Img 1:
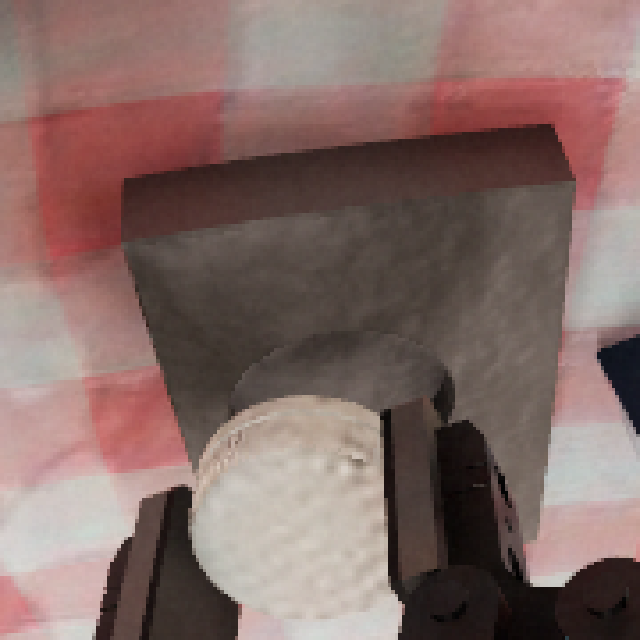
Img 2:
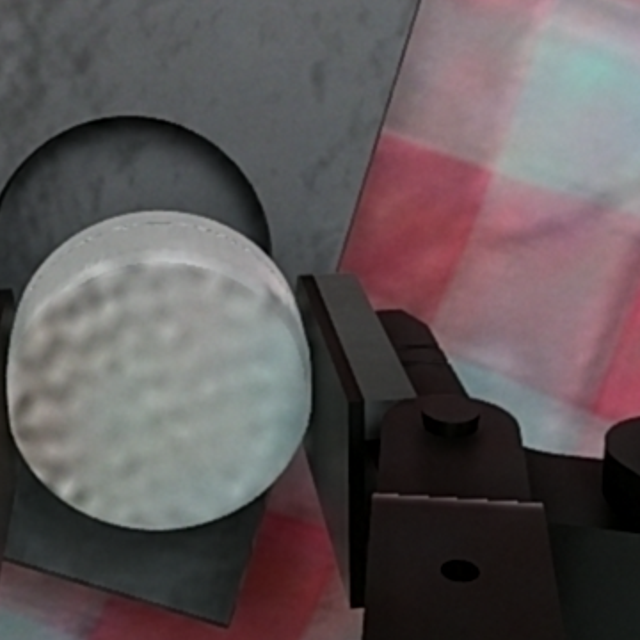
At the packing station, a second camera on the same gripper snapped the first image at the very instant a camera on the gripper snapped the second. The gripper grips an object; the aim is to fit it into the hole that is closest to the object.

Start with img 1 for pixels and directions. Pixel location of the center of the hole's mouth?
[341, 410]
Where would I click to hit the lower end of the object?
[310, 486]
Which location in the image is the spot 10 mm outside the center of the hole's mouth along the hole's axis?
[348, 456]
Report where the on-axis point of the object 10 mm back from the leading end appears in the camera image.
[307, 529]
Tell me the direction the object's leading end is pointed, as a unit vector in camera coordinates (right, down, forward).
[0.01, -0.66, 0.76]
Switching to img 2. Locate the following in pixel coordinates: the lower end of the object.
[157, 346]
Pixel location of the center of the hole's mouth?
[128, 259]
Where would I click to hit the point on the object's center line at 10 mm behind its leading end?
[159, 384]
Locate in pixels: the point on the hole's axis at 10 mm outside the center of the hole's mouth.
[126, 267]
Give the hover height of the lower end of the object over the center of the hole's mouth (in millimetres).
20.1
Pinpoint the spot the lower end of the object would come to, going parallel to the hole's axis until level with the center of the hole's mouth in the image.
[159, 322]
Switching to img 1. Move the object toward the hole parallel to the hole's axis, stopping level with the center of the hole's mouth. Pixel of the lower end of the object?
[298, 389]
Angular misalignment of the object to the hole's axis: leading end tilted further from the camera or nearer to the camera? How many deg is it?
15° further
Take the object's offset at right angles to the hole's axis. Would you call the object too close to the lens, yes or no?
Yes
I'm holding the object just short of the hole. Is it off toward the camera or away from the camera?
It's off toward the camera.
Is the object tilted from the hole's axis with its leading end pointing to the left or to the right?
right
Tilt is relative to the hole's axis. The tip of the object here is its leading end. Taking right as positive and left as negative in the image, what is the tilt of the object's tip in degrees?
6°
